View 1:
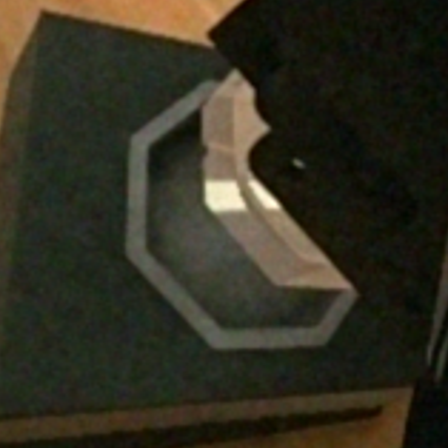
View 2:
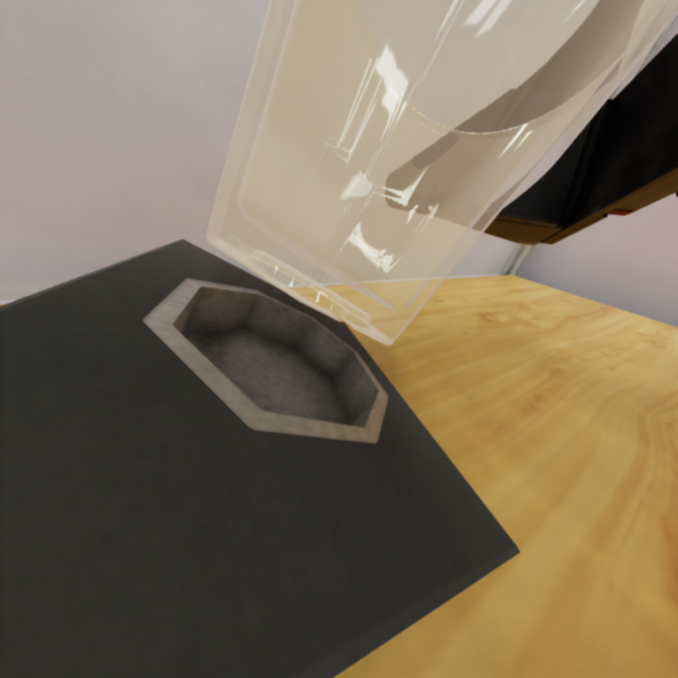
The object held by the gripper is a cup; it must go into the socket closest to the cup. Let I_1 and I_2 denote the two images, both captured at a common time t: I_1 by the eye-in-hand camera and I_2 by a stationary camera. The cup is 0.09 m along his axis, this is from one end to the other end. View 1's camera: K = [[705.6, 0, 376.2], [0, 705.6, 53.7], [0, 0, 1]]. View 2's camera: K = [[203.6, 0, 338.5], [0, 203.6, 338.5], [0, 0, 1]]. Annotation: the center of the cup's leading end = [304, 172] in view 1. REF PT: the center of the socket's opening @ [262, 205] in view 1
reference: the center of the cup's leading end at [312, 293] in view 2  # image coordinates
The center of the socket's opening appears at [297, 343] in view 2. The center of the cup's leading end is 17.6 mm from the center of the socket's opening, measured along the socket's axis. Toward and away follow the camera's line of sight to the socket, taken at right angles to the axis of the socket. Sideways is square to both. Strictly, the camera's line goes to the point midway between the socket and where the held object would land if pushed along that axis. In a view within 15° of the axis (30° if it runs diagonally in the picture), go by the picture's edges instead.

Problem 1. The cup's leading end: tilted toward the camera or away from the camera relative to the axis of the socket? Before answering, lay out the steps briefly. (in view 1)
If it were straight, the cup would be seen about 39° from end-on
It's seen about 44° from end-on
Its rear end leans 44 - 39 = 5° away from the camera, so its leading end points toward the camera
Answer: Toward
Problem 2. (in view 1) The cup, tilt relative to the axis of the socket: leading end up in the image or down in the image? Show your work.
Leading end at [304, 172]
10 mm back along its center line: [326, 158]
If it were straight, that would be at [323, 157]
The difference has a component of 2.3 px down in the image
At about 3.78 px/mm, that's 2.3 / 3.78 = 0.6 mm
Its rear end leans asin(0.6 / 10) = 3° that way, so its leading end points up in the image
Answer: Up
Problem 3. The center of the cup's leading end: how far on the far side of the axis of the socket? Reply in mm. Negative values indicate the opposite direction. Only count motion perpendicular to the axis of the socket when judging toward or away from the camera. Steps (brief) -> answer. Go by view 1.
View 1: leading end at [304, 172], socket at [262, 205]
View 2: leading end at [312, 293], socket at [297, 343]
Let g be the gap along the axis, d the offset away from view 1's camera, and s the offset downward in view 1
s ≈ -0.2 mm
In view 1 it looks 14.2 mm out along the axis: 0.57 g + 0.82 d = 14.2
In view 2 it looks 17.0 mm out along the axis: 0.92 g + 0.19 d + 0.35 s = 17.0
Solving: g = 17.5 mm, d = 5.2 mm
Answer: 5.2
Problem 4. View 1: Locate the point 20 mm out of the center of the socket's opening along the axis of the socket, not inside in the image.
[297, 178]
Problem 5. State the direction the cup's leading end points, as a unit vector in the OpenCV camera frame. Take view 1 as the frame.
[-0.65, 0.48, 0.59]
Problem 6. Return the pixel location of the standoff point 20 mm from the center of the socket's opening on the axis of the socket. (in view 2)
[327, 296]
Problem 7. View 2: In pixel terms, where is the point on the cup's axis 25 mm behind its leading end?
[350, 224]
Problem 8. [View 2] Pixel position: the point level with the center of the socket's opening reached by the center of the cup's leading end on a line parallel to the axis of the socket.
[288, 334]
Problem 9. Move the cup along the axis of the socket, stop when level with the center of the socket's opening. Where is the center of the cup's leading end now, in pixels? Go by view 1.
[274, 195]
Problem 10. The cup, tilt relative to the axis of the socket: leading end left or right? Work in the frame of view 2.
Right
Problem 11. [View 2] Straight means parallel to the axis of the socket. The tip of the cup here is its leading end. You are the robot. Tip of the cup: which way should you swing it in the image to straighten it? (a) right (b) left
b
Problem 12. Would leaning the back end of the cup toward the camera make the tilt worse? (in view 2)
No
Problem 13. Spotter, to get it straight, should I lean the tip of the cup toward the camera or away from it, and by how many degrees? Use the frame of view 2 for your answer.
Away from the camera, 5°
